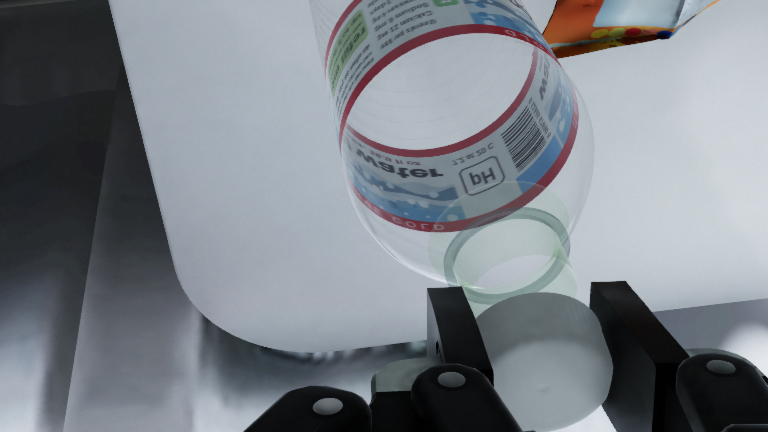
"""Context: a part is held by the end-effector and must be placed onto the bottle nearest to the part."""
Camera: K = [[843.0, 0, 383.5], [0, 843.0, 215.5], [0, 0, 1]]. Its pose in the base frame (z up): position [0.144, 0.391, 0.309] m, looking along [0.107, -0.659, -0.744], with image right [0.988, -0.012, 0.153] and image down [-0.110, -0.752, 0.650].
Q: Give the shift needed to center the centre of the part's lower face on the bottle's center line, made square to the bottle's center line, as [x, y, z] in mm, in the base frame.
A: [2.2, -1.4, 0.0]

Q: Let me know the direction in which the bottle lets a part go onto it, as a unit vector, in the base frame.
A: [0.00, 0.00, -1.00]

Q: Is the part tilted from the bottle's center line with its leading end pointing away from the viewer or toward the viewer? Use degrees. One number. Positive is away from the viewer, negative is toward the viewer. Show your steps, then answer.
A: Leading end at [531, 345]
10 mm back along its center line: [541, 384]
If it were straight, that would be at [546, 386]
The difference has a component of 3.6 px toward the viewer
At about 3.14 px/mm, that's 3.6 / 3.14 = 1.1 mm
Its back end leans asin(1.1 / 10) = 6° that way, so its leading end points away from the viewer
Final answer: 6

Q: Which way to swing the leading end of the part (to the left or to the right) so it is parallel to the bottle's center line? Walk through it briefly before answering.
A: Leading end at [531, 345]
10 mm back along its center line: [541, 384]
If it were straight, that would be at [546, 386]
The difference has a component of 3.6 px to the left
At about 5.42 px/mm, that's 3.6 / 5.42 = 0.7 mm
Its back end leans asin(0.7 / 10) = 4° that way, so its leading end points to the right
Final answer: left

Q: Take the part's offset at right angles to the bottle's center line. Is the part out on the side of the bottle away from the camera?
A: No

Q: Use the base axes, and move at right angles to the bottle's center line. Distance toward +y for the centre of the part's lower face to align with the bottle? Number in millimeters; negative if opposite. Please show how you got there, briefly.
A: Move to the right ≈ 1.6 mm, along [0.95, 0.33, 0.00]
Move away from the viewer ≈ 2.1 mm, along [0.33, -0.95, 0.00]
y: 1.6 × 0.33 + 2.1 × -0.95 = -1.5 mm
Final answer: -1.5

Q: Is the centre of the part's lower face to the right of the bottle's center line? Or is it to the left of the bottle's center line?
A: left

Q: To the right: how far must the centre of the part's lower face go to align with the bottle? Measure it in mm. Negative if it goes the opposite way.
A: 1.6

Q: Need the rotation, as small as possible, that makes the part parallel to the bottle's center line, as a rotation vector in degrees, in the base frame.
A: [5, 6, 0]

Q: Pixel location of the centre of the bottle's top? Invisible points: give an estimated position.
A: [507, 260]

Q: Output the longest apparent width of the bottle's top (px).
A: 131

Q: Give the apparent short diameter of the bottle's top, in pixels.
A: 88

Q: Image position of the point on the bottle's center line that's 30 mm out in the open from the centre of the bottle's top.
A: [548, 368]

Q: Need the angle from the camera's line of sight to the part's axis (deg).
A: 47

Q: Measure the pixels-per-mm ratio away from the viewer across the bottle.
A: 3.1

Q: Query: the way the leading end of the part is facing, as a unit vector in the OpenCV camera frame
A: [-0.05, -0.59, 0.81]

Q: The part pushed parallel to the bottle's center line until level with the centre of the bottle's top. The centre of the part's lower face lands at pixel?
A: [498, 257]
